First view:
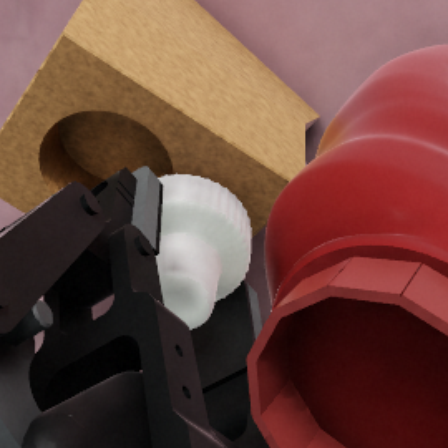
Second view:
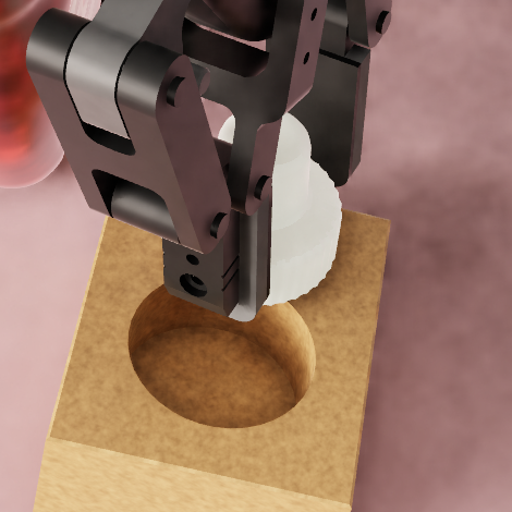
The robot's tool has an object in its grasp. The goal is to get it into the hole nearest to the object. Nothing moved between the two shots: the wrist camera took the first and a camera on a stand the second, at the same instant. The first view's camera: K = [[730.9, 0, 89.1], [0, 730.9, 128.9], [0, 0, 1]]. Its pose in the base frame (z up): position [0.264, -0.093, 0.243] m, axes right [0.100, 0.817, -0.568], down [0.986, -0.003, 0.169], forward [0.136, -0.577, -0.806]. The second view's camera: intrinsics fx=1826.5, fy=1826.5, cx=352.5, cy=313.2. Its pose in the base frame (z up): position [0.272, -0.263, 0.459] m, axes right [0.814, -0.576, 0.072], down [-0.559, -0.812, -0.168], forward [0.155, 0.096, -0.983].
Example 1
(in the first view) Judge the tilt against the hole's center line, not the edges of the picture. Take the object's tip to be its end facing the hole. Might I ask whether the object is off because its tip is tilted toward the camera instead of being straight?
No
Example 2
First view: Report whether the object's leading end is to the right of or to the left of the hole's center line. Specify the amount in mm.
right, 27.5 mm
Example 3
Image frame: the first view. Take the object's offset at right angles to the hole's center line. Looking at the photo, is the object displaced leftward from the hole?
No
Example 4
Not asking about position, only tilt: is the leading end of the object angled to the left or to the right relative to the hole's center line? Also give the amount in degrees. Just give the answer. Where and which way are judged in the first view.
left, 3 deg
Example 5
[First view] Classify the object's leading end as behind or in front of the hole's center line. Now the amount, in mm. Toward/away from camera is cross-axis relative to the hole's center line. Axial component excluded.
behind, 10.9 mm
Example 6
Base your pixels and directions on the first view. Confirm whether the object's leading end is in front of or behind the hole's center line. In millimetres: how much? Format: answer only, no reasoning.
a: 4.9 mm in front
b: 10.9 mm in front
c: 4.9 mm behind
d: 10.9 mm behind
d
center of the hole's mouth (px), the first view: (104, 169)
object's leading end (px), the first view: (184, 227)
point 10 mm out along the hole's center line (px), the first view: (97, 189)
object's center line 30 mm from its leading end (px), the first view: (176, 296)
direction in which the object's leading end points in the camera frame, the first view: [0.18, -0.49, 0.85]
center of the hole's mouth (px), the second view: (222, 348)
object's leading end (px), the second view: (249, 240)
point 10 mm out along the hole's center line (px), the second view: (230, 321)
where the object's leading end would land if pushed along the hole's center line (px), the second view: (247, 246)
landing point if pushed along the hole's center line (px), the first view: (185, 223)
